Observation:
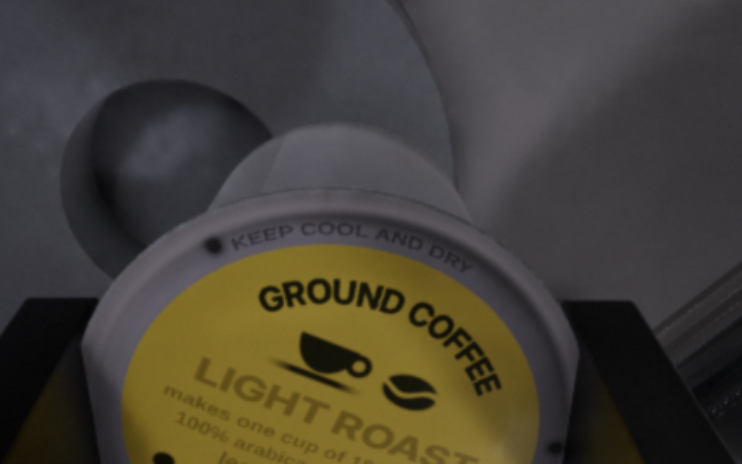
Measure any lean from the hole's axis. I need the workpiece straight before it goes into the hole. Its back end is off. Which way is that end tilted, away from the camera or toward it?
Away from the camera.

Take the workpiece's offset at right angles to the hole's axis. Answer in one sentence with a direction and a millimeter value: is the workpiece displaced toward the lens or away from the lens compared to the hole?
It is displaced 11.1 mm toward the lens.

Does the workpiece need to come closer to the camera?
No.

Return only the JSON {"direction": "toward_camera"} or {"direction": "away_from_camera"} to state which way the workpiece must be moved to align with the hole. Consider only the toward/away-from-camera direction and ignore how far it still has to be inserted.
{"direction": "away_from_camera"}

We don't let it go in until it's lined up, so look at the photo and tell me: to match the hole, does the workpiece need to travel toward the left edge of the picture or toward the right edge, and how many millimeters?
Toward the left edge, 26.4 mm
